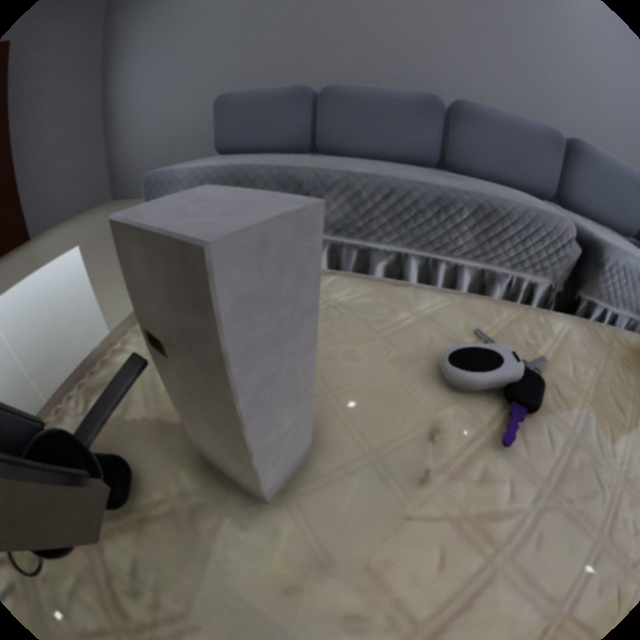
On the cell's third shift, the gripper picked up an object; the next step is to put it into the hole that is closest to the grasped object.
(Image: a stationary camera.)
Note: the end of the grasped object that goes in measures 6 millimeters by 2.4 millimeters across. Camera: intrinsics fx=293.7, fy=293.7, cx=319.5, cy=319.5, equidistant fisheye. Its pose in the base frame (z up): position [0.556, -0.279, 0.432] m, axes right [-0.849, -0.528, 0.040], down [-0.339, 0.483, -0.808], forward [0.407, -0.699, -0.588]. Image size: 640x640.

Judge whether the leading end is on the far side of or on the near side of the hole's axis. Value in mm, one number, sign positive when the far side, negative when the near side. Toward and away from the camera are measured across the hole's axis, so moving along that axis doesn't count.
5.6
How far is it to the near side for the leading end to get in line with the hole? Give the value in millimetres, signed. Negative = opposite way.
5.6
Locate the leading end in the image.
(141, 357)
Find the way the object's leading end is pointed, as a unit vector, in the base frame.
[0.18, -0.96, 0.20]
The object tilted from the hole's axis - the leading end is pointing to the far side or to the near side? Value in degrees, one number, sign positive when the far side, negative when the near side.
1
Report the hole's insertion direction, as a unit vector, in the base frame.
[0.00, -1.00, 0.00]
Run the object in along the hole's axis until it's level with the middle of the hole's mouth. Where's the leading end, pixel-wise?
(152, 349)
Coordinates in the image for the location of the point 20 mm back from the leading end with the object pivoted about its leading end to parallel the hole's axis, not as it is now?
(86, 397)
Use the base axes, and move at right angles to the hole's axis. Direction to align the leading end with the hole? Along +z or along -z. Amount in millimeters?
4.1 mm +z
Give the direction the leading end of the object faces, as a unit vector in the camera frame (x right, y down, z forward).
[0.36, -0.69, 0.63]
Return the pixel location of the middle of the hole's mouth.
(155, 343)
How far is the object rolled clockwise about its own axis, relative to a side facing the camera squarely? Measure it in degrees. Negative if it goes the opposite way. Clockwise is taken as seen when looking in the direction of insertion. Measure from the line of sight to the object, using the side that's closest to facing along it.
-35
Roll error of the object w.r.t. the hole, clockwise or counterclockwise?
Clockwise
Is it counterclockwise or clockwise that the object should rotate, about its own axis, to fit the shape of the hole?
Counterclockwise
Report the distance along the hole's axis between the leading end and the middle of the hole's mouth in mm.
4.3 mm
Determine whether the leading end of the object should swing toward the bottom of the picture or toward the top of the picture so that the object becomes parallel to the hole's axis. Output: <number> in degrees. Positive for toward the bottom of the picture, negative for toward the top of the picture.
16
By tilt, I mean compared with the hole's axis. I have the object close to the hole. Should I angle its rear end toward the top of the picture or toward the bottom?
Top
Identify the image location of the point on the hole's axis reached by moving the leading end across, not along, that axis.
(143, 351)
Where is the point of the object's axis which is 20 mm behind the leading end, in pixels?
(100, 412)
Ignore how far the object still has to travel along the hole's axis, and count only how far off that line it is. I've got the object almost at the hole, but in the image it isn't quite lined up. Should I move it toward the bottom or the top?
top
